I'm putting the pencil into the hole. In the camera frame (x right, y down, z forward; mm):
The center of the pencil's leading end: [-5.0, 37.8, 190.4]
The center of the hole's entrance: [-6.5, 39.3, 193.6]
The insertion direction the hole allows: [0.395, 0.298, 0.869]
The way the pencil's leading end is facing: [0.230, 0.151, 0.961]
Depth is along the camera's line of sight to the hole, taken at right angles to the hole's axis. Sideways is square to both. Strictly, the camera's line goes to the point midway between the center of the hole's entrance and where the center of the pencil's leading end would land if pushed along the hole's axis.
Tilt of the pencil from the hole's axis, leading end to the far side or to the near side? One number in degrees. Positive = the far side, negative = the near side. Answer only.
12
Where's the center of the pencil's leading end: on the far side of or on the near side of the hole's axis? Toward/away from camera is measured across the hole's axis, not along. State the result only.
near side
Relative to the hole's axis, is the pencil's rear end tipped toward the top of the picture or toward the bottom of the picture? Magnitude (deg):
6 deg down
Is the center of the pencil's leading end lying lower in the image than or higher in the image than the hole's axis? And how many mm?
1.2 mm higher
